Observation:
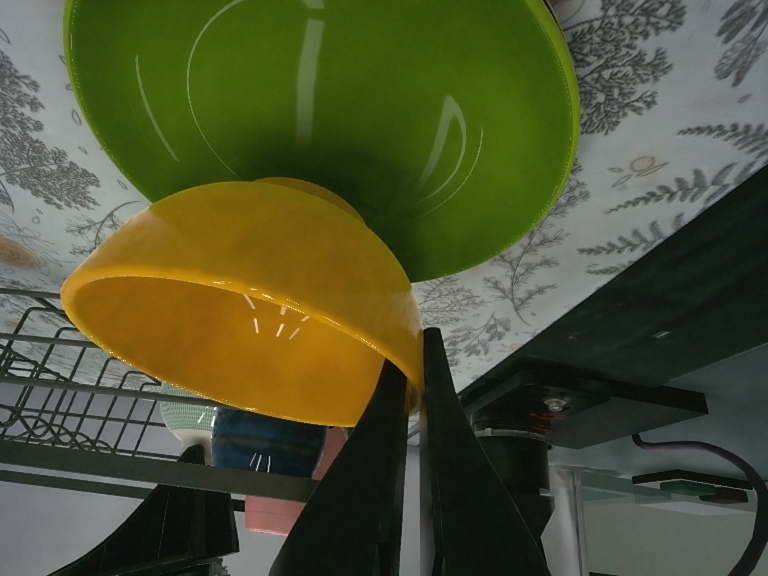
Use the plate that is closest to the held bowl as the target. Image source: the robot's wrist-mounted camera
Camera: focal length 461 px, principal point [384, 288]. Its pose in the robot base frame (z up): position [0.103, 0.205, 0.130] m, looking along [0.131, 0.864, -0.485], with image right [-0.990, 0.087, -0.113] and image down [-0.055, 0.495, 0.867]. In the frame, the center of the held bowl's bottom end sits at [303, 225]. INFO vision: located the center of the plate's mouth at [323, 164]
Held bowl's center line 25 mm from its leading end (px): [283, 280]
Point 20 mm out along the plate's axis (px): [312, 213]
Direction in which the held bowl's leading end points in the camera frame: [0.19, -0.84, 0.51]
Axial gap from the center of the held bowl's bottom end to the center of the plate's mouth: 2 mm
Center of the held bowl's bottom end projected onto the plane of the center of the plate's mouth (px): [304, 221]
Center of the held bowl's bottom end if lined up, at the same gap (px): [322, 169]
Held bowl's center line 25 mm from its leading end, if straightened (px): [289, 282]
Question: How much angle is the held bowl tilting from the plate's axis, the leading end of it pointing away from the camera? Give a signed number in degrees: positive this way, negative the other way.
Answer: 1
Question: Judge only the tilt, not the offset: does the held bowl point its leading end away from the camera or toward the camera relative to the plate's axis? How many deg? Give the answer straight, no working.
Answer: Away, 1°
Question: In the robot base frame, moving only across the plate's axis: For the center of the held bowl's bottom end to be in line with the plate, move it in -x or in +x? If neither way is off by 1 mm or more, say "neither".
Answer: -x
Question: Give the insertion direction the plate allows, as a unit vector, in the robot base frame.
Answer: [0.00, 0.00, -1.00]
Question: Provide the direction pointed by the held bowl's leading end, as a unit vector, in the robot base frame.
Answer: [-0.08, 0.04, -1.00]
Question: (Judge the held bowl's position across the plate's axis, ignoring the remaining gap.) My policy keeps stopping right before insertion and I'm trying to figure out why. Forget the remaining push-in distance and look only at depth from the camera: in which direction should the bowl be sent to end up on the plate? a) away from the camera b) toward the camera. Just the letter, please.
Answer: b
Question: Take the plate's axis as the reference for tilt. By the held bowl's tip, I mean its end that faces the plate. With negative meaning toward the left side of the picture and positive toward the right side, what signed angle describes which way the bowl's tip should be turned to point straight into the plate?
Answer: -5°
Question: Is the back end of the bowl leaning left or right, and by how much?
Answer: Left, 5°
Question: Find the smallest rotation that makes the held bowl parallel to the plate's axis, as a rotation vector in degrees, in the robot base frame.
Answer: [-2, -4, 0]
